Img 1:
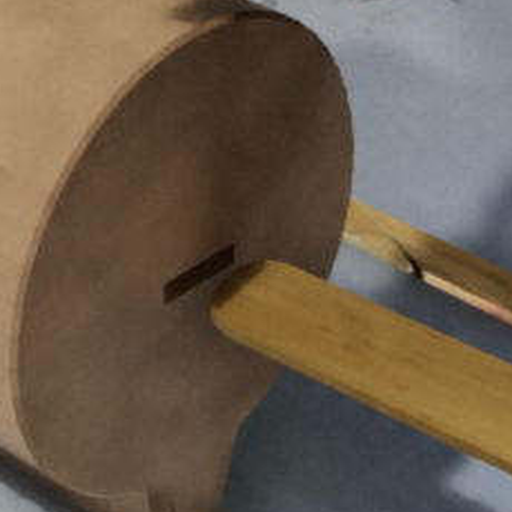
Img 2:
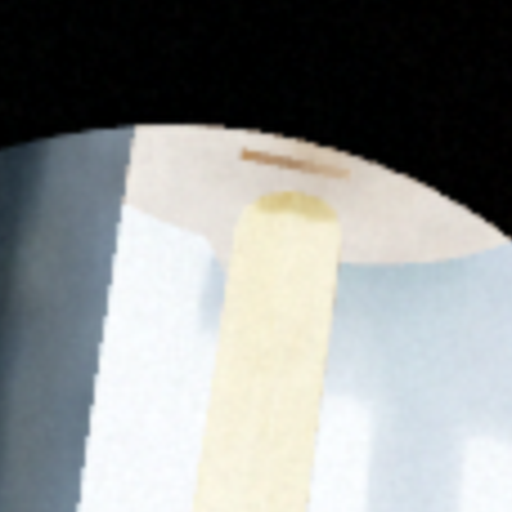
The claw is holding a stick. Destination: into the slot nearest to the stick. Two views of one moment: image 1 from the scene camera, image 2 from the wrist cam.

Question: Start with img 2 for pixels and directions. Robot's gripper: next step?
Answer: Twist the stick 15° clockwise, as seen from its rear end. Then push it straight in.
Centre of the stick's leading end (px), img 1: (224, 284)
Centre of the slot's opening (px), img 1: (199, 273)
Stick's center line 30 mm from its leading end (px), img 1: (449, 389)
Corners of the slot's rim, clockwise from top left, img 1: (164, 284), (234, 242), (233, 262), (164, 305)
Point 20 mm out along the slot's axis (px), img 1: (340, 347)
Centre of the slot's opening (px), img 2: (296, 164)
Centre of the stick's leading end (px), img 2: (295, 194)
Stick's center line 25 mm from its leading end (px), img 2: (261, 428)
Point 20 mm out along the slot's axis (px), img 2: (265, 347)
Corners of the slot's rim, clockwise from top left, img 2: (241, 147), (353, 170), (348, 181), (239, 159)
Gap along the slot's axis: 3.3 mm
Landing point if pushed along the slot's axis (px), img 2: (299, 166)
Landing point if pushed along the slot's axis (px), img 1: (202, 273)
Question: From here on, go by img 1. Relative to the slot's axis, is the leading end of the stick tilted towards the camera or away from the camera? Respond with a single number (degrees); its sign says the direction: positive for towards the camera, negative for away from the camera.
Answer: 0
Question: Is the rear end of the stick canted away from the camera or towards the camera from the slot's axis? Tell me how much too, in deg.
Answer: 0°
